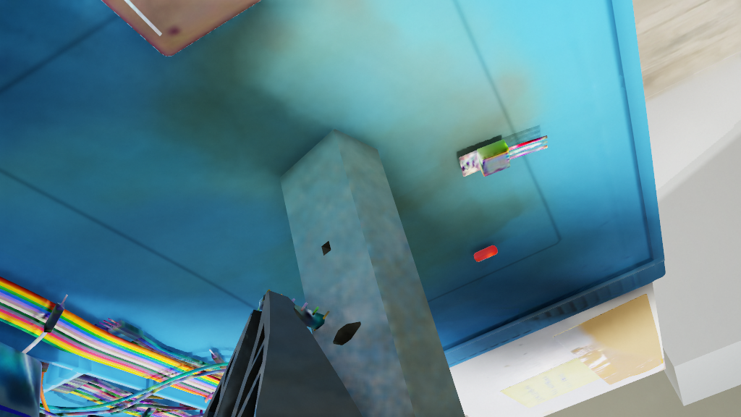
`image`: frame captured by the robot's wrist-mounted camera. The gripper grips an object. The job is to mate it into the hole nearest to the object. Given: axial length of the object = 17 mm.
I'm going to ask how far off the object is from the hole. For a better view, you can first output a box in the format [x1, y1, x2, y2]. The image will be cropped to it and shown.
[240, 230, 400, 390]
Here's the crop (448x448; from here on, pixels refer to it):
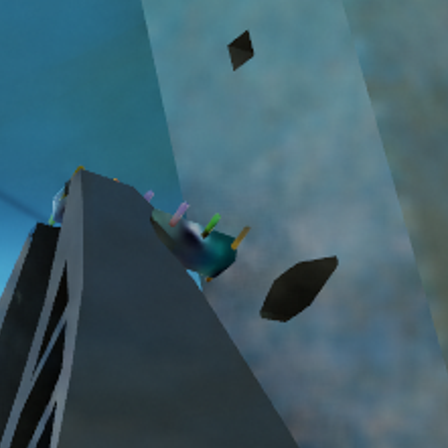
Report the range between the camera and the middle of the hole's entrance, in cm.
15.8 cm
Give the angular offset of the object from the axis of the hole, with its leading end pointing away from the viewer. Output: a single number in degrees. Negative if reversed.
-14
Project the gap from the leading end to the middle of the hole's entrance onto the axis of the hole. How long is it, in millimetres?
7.2 mm
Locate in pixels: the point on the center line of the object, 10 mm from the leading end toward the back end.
(135, 220)
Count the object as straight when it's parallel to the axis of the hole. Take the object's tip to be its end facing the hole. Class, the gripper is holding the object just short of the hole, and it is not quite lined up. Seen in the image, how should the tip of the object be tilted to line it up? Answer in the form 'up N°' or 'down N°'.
up 8°
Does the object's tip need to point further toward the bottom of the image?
No
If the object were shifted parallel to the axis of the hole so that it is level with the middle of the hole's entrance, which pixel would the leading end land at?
(297, 269)
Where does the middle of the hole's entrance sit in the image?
(298, 288)
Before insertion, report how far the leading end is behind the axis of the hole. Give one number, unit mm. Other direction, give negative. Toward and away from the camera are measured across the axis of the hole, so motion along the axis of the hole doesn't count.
0.6
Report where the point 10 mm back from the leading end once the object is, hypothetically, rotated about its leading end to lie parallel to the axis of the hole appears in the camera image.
(146, 240)
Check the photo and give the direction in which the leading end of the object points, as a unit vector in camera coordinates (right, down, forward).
[0.80, 0.39, 0.46]
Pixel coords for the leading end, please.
(237, 258)
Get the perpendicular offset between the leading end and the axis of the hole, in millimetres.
1.6
